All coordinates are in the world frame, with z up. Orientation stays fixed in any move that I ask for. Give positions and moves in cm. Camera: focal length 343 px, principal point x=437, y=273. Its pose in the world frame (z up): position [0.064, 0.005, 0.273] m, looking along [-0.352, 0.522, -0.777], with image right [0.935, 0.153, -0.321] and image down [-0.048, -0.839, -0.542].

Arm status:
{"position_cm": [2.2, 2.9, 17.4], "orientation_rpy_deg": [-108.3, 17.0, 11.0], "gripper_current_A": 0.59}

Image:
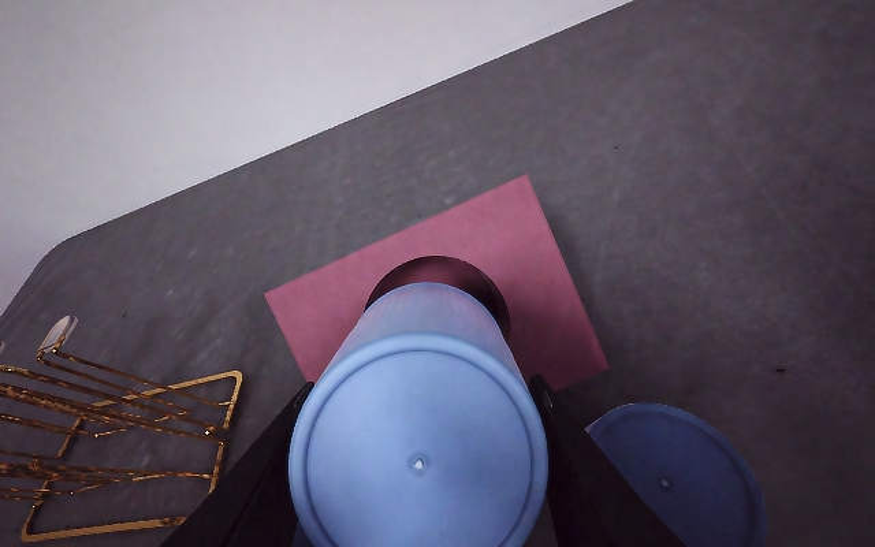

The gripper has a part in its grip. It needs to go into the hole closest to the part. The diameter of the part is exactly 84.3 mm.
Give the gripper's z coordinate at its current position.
17.4 cm

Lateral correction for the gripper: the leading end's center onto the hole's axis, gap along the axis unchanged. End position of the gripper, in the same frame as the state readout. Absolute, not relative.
[2.7, 4.0, 18.0]
